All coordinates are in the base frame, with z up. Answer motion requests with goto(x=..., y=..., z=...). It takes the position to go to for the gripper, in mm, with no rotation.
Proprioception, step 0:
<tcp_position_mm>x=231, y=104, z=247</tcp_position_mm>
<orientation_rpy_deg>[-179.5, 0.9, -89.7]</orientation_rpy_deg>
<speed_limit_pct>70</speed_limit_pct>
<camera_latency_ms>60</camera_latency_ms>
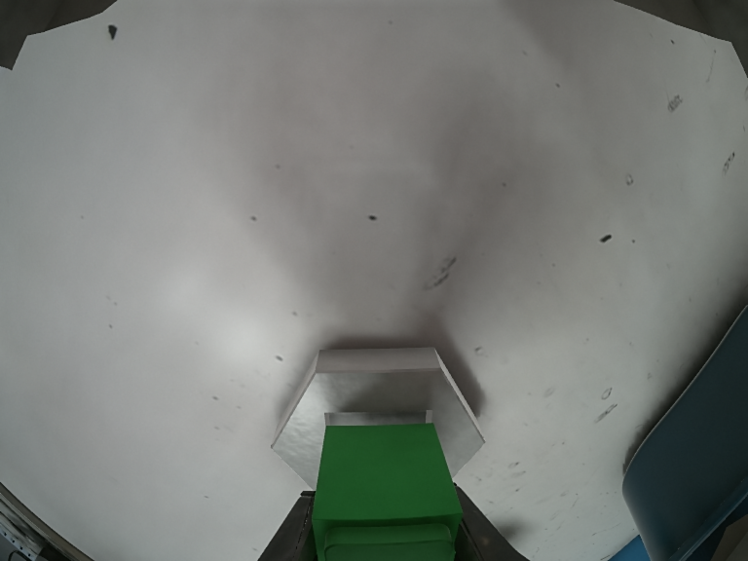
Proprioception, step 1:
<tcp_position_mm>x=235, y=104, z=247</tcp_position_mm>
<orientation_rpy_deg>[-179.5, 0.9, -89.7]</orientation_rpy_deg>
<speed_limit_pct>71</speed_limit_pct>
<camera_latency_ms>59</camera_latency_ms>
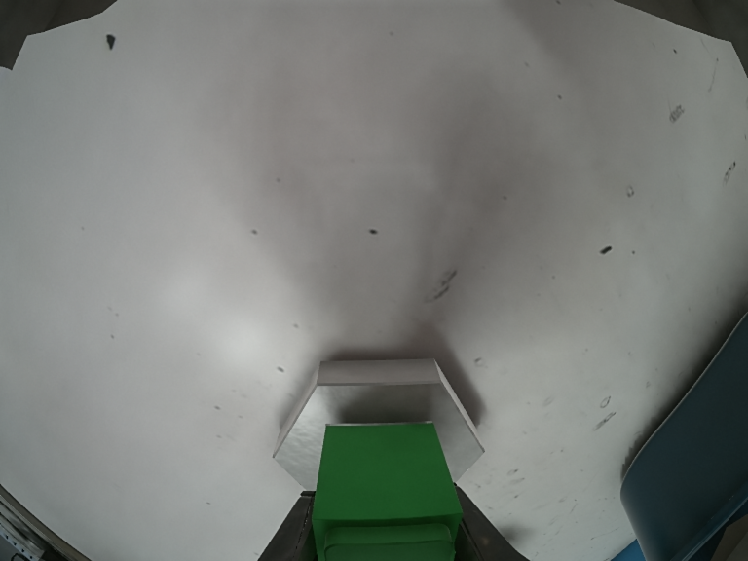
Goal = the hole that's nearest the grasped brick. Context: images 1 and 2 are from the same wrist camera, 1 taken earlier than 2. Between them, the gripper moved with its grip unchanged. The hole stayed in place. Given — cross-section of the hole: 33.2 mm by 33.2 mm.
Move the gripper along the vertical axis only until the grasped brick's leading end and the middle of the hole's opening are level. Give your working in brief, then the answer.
Now at x=235, y=104, z=247
Move by x=0, y=0, z=-7
x: 235 + 0 = 235
y: 104 + 0 = 104
z: 247 - 7 = 240
=> goto(x=235, y=104, z=240)
